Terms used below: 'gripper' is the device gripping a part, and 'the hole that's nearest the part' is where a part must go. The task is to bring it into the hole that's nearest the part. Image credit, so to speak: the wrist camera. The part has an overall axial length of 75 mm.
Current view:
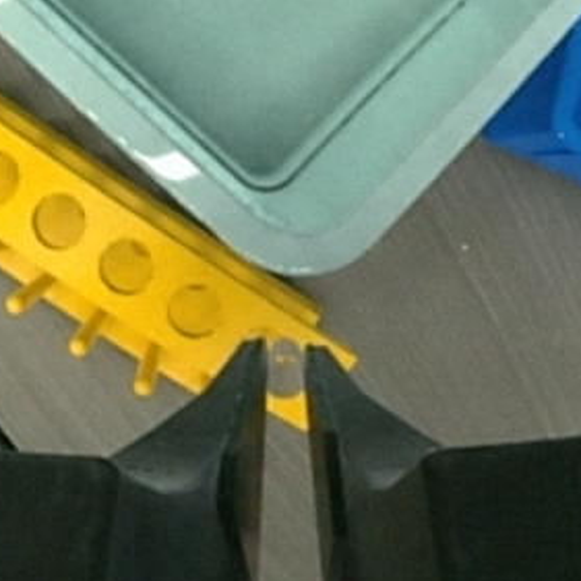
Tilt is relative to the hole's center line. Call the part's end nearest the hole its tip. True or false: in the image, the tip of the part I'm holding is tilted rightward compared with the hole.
True

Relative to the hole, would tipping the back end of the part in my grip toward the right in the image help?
Yes

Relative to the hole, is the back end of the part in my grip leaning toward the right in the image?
No

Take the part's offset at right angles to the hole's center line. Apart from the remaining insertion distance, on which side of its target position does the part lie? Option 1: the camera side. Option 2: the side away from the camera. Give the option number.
1

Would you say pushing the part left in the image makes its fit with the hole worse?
No

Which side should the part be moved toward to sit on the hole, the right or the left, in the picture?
left

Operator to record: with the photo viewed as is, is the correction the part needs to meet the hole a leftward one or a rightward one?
Leftward

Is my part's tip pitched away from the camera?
Yes.

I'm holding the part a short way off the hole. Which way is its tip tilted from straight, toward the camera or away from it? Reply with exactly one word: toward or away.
away

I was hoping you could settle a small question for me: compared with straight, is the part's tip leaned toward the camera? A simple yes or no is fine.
No
